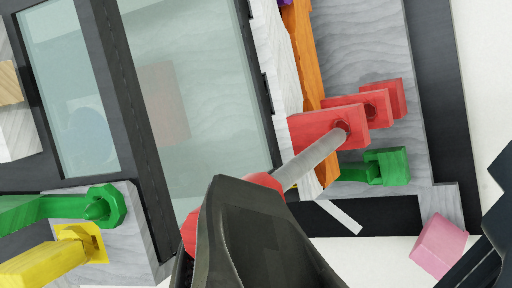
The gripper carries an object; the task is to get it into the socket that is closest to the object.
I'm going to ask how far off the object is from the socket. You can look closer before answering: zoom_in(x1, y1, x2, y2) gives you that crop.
zoom_in(290, 90, 390, 190)
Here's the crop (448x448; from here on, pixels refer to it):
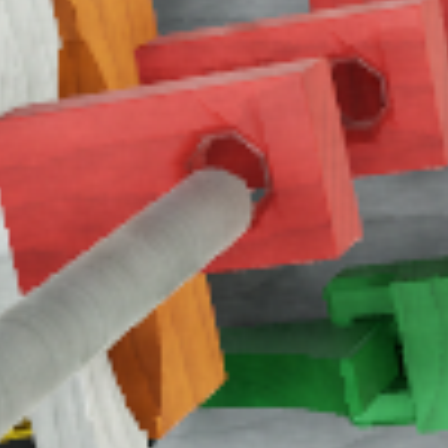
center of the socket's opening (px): (220, 179)
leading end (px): (233, 191)
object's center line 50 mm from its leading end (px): (49, 335)
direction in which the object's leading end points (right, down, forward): [0.46, -0.27, 0.85]
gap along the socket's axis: 2.9 mm
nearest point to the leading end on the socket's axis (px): (211, 186)
